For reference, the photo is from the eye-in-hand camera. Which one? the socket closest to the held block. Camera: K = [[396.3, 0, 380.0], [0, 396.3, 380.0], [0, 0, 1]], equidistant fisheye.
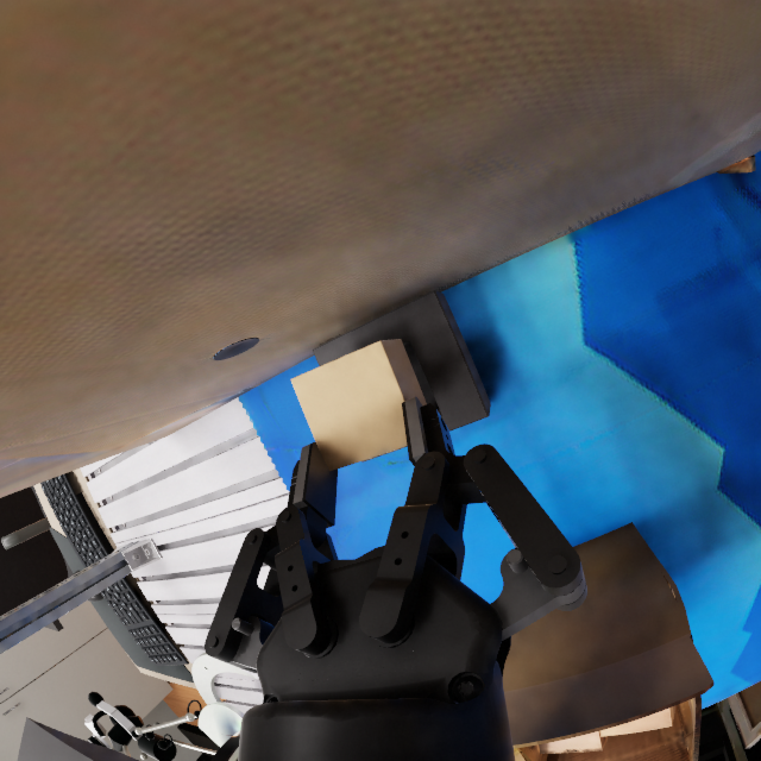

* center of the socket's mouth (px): x=390, y=393
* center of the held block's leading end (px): x=378, y=393
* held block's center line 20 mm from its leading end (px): x=369, y=399
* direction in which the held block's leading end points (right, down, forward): [0.23, -0.12, 0.97]
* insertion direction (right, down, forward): [0.30, -0.15, 0.94]
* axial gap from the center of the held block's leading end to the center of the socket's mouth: 19.0 mm
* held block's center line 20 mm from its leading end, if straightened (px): x=366, y=400
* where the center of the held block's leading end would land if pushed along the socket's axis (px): x=387, y=388
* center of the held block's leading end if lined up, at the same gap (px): x=381, y=399

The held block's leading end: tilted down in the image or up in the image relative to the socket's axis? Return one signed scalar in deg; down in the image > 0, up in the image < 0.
2

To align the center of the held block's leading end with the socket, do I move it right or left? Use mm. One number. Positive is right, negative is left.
1.7

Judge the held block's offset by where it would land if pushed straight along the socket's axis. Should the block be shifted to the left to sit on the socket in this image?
No

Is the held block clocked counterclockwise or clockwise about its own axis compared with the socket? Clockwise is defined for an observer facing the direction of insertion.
clockwise

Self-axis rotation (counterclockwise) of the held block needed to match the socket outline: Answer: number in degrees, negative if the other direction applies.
2

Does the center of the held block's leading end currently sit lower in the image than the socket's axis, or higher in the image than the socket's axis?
higher

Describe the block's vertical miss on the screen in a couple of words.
Too far up

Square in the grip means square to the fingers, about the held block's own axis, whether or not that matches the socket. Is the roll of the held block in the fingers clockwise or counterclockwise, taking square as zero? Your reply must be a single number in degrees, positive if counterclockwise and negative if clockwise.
-4

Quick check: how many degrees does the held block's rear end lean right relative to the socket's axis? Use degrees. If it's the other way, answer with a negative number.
4

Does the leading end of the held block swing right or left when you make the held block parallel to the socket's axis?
right
